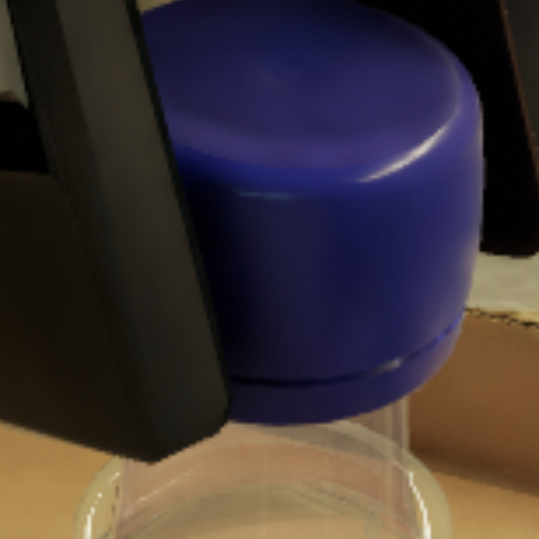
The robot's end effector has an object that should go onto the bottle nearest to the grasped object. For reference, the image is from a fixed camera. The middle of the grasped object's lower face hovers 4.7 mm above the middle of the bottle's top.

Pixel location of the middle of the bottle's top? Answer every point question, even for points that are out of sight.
[265, 356]
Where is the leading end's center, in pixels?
[272, 312]
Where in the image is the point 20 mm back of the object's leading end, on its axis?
[285, 93]
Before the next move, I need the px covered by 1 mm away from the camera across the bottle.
7.5
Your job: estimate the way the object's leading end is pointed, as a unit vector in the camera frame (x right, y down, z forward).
[-0.15, 0.78, 0.61]
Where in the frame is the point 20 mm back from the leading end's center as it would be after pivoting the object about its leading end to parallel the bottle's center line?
[272, 92]
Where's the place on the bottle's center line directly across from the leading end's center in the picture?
[265, 308]
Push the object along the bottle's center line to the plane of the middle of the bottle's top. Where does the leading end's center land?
[272, 359]
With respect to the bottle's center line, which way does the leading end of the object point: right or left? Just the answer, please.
left
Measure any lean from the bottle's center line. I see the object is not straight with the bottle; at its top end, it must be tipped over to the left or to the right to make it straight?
It must be tipped to the left.
